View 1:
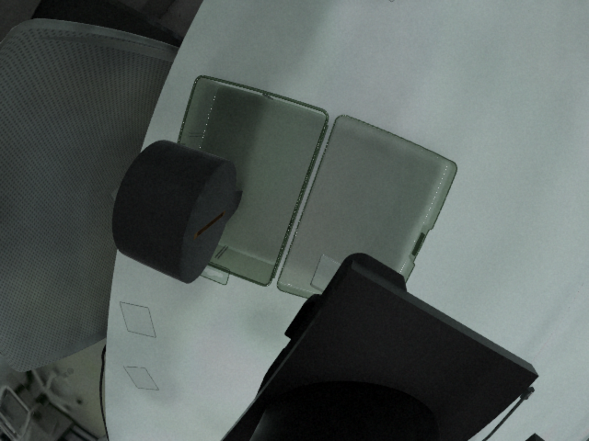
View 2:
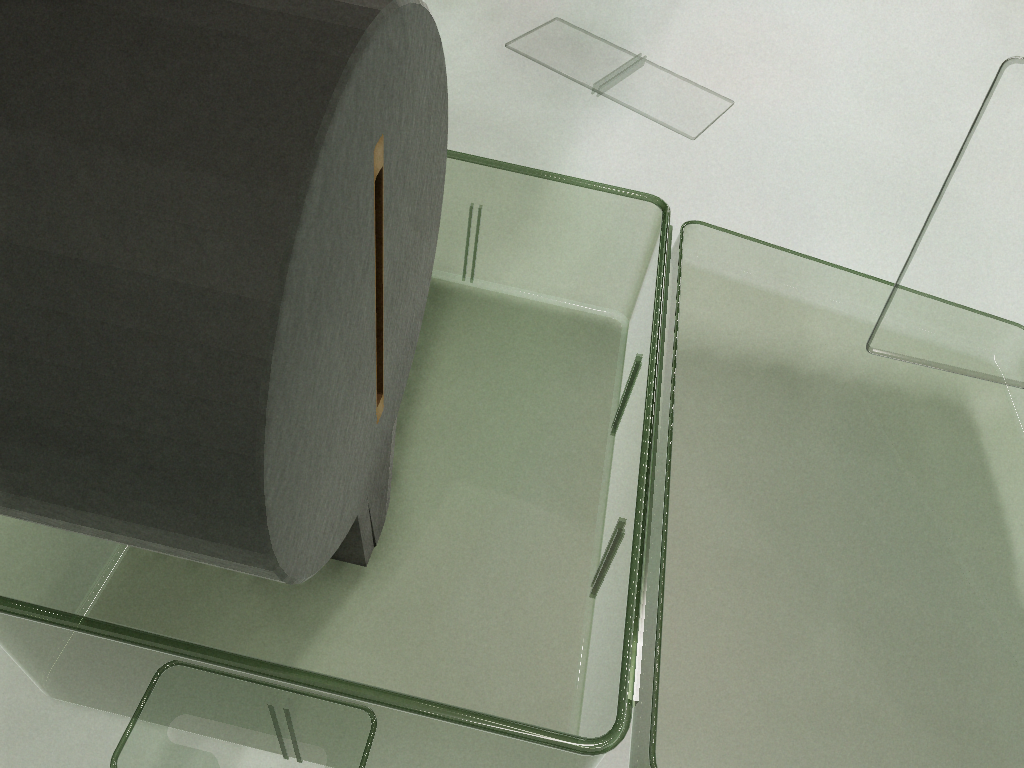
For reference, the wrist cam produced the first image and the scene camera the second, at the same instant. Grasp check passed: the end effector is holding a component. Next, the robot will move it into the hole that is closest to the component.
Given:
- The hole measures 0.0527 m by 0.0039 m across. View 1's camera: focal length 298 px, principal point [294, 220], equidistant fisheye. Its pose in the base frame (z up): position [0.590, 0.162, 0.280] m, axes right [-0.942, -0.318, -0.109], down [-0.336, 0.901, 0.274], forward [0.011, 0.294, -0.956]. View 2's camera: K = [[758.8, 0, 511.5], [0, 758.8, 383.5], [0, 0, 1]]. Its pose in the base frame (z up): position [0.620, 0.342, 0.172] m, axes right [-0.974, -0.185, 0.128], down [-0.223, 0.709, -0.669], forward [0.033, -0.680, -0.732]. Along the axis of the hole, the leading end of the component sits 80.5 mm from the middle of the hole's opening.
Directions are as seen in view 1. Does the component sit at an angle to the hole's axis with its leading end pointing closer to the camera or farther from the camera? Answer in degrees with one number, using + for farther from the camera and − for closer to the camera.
3
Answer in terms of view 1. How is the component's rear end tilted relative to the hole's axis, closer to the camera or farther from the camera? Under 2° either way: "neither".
closer
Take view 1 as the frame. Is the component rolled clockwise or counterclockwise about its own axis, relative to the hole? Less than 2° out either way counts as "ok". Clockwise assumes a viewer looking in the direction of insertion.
ok
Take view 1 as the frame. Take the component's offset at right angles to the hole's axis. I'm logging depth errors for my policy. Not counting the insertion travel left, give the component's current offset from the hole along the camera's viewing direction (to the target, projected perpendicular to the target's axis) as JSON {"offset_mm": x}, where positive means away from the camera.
{"offset_mm": -32.1}
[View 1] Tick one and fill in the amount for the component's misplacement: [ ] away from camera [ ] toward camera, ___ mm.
Toward camera, 32.1 mm
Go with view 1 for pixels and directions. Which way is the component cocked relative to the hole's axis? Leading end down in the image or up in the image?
up
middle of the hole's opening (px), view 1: [211, 223]
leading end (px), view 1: [316, 267]
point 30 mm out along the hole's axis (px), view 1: [248, 237]
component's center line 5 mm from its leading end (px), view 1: [323, 271]
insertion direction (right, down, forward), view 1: [-0.94, -0.34, 0.01]
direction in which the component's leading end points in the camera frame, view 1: [-0.87, -0.49, 0.07]
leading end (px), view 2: [923, 226]
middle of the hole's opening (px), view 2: [379, 303]
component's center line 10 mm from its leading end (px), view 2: [996, 240]
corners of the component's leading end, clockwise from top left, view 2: [1005, 53], [1006, 59], [863, 353], [863, 347]
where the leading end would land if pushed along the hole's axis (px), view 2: [398, 112]
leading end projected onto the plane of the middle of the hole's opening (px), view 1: [197, 223]
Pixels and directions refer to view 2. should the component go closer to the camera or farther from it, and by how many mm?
farther from the camera, 11.0 mm
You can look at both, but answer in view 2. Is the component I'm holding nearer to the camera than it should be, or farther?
It's nearer than it should be.
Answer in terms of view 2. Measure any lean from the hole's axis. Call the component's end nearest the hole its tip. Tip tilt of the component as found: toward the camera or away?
As found, the tip is tilted 11° away from the camera.
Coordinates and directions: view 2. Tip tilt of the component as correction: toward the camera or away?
As correction, the tip should be tilted 11° toward the camera.
